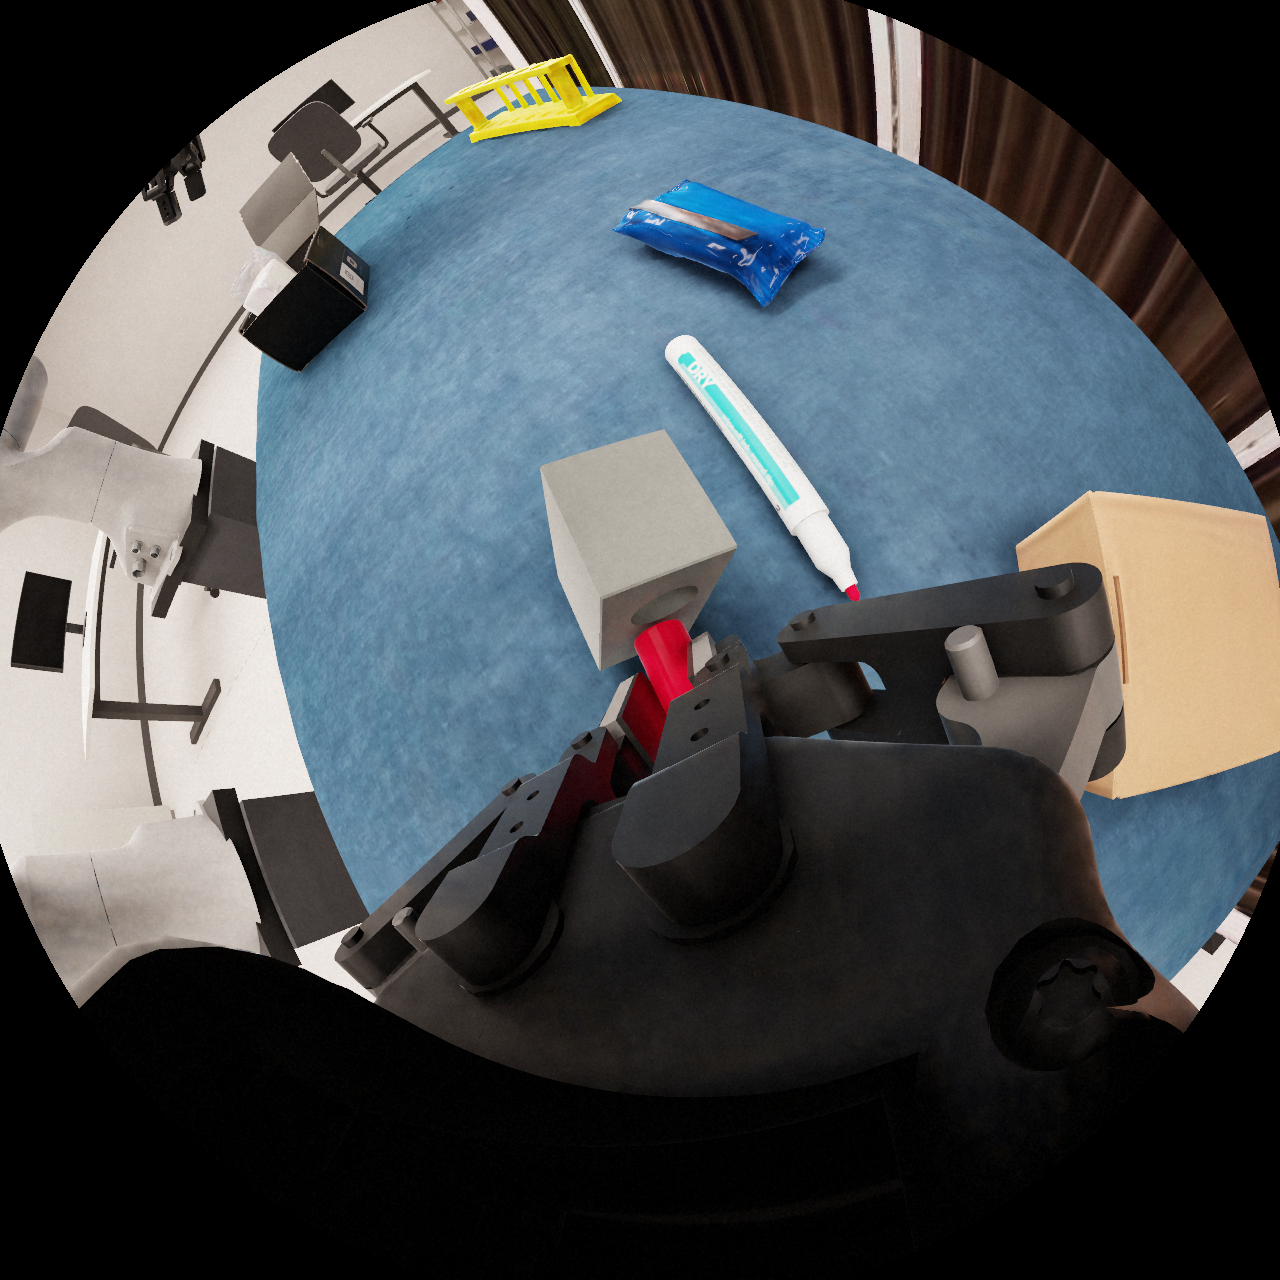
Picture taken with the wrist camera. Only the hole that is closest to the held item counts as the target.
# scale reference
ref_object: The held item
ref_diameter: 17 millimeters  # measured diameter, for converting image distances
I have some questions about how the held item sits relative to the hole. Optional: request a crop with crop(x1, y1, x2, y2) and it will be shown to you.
crop(580, 530, 770, 720)
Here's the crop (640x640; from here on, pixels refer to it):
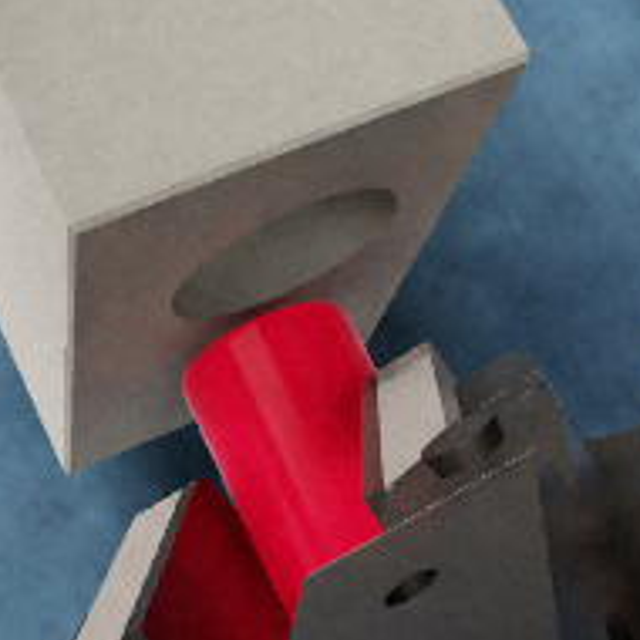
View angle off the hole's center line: 73.7°
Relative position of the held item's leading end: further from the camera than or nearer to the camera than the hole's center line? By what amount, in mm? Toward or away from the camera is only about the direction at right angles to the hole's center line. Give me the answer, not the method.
14.2 mm further
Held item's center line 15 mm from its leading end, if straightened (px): [334, 494]
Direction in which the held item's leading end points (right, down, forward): [-0.40, -0.84, 0.36]
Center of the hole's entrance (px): [286, 255]
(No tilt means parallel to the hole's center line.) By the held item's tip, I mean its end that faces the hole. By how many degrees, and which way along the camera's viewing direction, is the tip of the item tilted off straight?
7.1° away from the camera
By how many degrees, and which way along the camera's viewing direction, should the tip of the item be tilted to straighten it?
7.1° toward the camera
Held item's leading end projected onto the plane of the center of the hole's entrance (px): [249, 322]
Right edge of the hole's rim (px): [399, 199]
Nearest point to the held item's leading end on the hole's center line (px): [302, 287]
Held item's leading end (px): [263, 350]
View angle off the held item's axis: 69.3°
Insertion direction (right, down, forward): [-0.42, -0.87, 0.24]
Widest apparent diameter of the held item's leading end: 182 px
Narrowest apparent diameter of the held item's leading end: 64 px
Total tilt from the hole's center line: 7.1°
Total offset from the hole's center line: 15.3 mm
